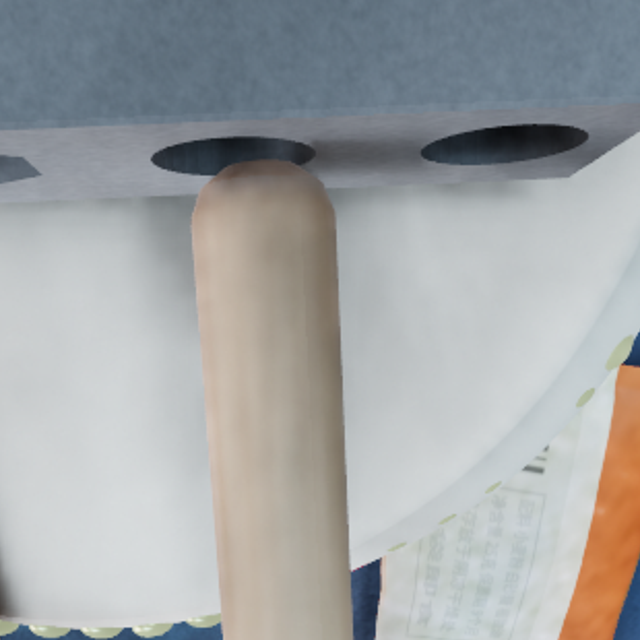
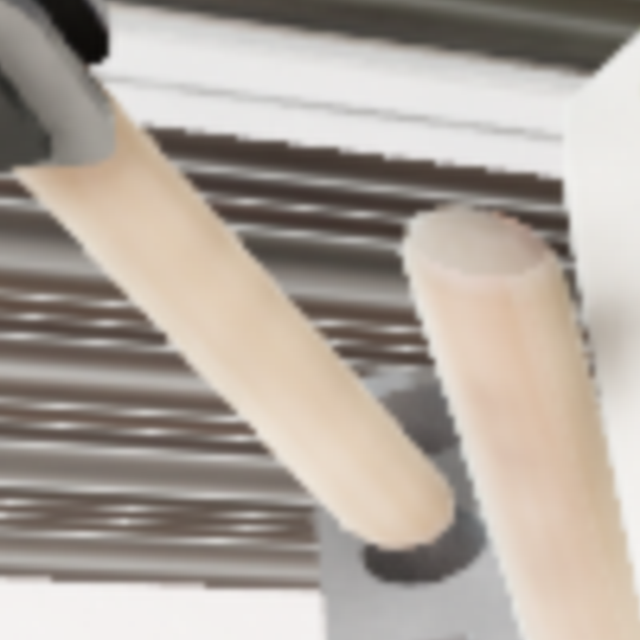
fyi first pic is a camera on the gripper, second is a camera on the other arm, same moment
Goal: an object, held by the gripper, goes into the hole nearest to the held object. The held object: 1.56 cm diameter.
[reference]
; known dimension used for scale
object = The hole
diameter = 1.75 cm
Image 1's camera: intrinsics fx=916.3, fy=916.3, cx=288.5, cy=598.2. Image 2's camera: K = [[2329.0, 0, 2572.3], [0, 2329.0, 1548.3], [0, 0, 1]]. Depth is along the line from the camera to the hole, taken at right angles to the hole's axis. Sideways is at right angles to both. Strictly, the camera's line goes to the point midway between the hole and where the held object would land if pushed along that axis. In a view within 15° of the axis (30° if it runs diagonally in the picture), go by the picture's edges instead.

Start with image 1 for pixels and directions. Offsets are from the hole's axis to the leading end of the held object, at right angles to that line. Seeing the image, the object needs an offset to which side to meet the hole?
The left

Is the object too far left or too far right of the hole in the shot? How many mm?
Right, 2.8 mm
